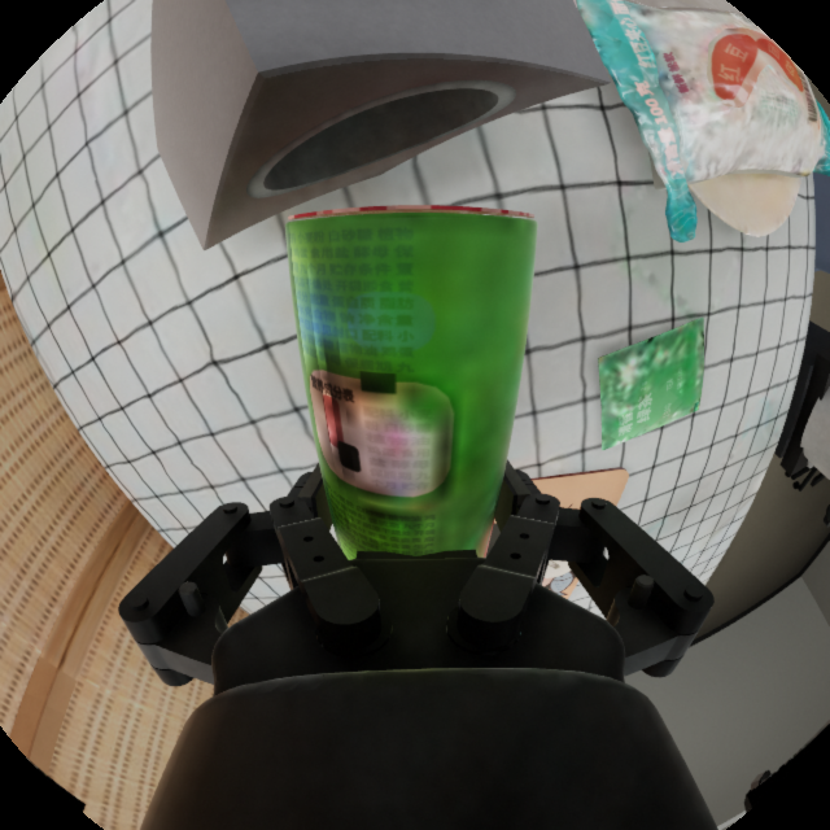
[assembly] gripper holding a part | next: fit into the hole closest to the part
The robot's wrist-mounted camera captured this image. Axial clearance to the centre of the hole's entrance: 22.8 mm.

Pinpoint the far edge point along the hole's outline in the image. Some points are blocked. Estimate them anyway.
[387, 155]
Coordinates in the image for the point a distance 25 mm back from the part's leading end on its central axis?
[412, 294]
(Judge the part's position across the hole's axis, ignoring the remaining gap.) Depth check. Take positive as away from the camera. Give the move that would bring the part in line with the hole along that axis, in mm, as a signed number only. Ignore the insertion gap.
+4.6
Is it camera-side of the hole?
Yes.
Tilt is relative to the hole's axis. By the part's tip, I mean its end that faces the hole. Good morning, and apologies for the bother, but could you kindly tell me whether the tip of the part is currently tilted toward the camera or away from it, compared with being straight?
Away
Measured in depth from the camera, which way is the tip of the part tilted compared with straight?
Away from the camera
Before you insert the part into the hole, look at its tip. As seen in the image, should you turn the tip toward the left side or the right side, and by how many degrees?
The left side, 20.5 degrees
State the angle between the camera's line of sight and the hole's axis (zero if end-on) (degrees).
78.3
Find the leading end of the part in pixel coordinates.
[411, 208]
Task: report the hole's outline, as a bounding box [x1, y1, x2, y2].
[264, 88, 498, 189]
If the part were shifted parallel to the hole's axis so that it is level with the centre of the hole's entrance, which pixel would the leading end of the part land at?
[381, 135]
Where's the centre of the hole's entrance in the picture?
[380, 139]
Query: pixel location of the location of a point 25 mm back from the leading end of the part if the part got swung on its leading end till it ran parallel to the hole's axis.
[442, 288]
